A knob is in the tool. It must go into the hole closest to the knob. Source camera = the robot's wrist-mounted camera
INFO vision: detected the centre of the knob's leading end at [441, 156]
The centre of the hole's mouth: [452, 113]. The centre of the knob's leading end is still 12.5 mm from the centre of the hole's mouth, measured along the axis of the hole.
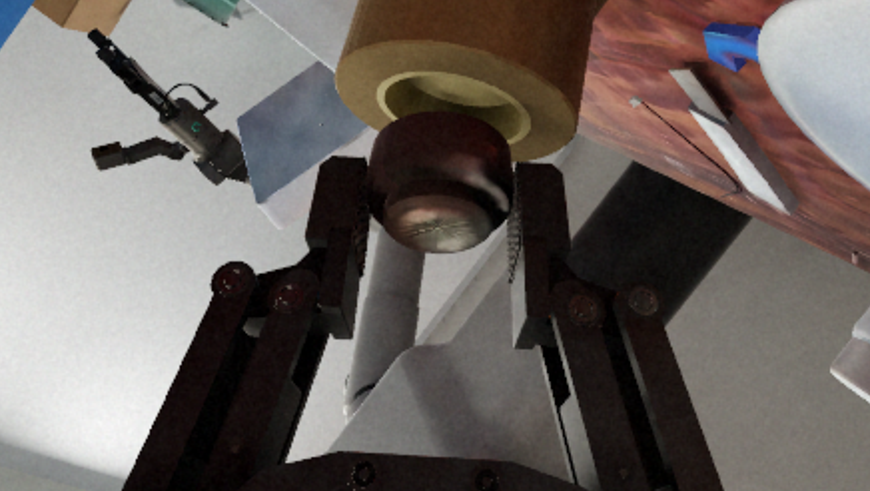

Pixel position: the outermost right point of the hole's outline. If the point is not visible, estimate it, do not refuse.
[521, 129]
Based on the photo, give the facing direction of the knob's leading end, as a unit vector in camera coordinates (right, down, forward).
[0.06, -0.81, 0.59]
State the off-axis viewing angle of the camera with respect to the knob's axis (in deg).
53
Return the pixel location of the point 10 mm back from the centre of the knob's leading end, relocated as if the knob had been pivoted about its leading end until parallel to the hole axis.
[430, 202]
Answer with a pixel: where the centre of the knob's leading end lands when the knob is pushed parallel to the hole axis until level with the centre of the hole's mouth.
[453, 103]
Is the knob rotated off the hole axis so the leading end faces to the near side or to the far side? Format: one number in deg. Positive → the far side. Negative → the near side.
16
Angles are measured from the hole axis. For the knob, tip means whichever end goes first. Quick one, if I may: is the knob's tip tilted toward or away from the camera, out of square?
Away
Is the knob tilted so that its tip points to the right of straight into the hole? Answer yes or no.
no
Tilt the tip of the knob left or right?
Right
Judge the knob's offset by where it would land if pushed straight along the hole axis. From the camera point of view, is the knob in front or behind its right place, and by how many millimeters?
In front, 4.7 mm
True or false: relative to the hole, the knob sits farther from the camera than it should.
False
